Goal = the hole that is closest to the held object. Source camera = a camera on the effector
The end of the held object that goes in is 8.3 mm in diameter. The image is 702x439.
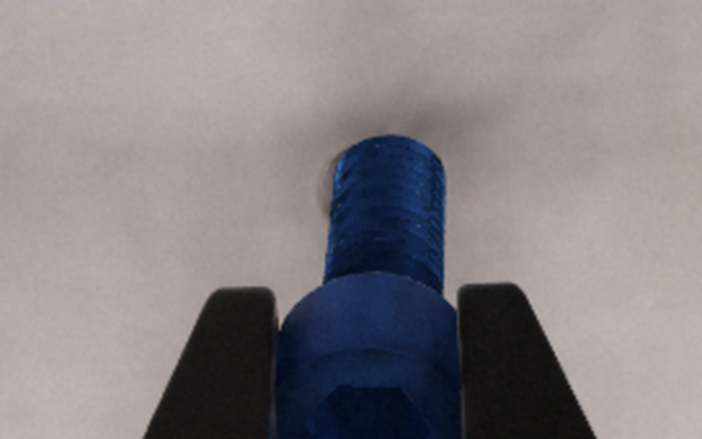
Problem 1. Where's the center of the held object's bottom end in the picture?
[390, 178]
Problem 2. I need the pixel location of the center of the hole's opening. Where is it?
[381, 191]
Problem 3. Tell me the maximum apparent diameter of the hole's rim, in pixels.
119 px
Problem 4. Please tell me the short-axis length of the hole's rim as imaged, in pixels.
96 px
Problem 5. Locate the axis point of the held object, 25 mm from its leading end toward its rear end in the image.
[372, 398]
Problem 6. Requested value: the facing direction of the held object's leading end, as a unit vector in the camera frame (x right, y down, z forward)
[0.04, -0.51, 0.86]
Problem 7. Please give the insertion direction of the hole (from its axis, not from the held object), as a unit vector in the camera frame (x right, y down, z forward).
[-0.05, -0.54, 0.84]
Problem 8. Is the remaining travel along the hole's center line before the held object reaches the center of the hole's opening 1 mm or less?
no
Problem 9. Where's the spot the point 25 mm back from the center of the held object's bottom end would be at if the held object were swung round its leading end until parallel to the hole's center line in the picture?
[405, 406]
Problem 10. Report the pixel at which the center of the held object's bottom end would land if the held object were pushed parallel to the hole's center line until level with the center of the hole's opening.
[388, 144]
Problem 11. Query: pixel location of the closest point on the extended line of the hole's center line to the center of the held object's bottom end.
[383, 225]
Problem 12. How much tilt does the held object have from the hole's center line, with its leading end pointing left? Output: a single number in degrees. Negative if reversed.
-5
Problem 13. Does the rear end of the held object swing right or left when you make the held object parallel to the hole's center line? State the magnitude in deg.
right, 5 deg
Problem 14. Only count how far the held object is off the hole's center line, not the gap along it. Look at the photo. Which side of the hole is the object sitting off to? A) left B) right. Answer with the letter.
B
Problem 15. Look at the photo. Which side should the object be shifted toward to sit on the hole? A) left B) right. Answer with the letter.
A
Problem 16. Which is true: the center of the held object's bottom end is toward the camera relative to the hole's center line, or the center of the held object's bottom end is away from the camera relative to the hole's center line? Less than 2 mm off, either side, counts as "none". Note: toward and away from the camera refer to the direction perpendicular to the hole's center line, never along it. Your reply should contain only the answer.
toward
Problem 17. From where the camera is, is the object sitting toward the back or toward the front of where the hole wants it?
front
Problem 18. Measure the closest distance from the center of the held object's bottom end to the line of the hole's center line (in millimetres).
4.4 mm
